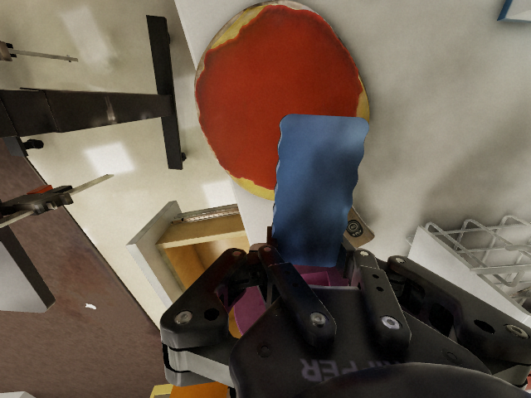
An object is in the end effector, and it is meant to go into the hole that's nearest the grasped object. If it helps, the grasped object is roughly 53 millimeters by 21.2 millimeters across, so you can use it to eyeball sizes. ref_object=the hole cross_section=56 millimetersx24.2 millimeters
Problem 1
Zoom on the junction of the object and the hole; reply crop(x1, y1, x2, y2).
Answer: crop(130, 40, 450, 360)
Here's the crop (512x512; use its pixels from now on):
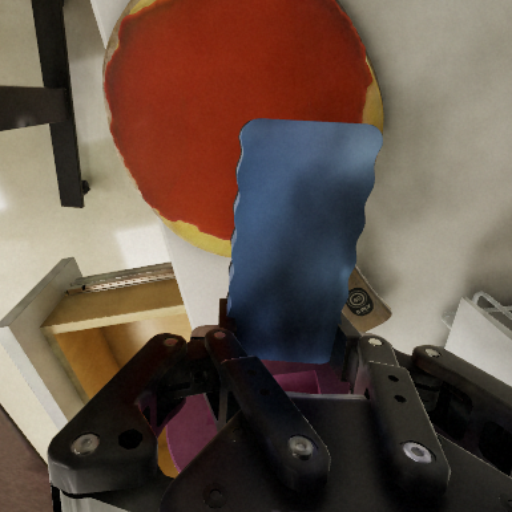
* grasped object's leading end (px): (275, 347)
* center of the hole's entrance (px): (262, 396)
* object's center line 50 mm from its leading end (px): (288, 256)
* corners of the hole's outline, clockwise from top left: (209, 382), (315, 370), (327, 413), (205, 425)
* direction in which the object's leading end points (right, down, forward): [-0.05, 0.93, 0.36]
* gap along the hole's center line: 15.5 mm
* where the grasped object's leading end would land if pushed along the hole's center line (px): (279, 369)
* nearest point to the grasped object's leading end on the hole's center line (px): (256, 374)
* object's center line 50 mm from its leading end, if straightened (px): (257, 264)
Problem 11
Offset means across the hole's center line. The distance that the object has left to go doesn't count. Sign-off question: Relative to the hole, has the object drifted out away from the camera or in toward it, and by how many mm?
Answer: Out away from the camera, 14.4 mm
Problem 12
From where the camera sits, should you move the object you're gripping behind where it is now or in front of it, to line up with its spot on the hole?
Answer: In front
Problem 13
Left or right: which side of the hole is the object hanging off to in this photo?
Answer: right
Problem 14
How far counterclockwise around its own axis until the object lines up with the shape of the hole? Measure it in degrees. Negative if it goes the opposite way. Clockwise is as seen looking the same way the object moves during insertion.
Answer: -1
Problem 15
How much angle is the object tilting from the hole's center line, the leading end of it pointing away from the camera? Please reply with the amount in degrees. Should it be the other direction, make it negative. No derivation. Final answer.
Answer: -5
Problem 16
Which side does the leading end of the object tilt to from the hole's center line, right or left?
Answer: left
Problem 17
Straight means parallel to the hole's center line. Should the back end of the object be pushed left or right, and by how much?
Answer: Left, 17°
